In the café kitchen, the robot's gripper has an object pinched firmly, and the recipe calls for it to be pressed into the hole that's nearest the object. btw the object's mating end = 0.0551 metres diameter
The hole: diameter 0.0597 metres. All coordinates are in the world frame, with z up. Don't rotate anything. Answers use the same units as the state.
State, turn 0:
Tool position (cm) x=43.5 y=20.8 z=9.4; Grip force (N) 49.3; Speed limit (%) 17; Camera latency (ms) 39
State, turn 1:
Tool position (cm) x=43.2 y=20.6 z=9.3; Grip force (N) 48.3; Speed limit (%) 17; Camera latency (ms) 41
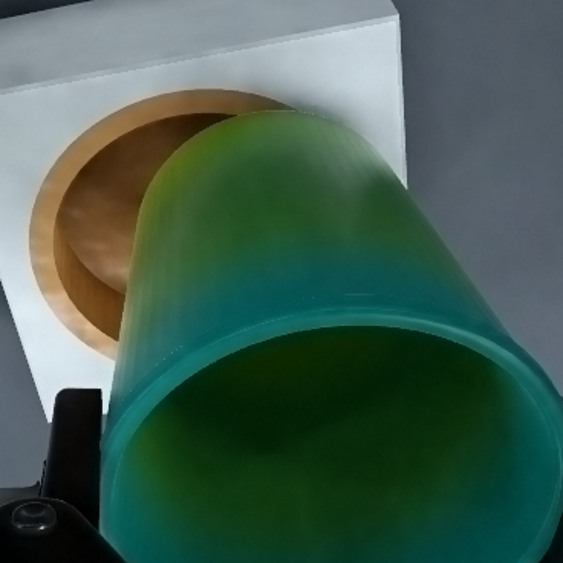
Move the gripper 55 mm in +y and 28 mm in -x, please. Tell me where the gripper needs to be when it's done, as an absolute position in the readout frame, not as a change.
x=40.4 y=26.1 z=9.3
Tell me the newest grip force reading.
48.3 N
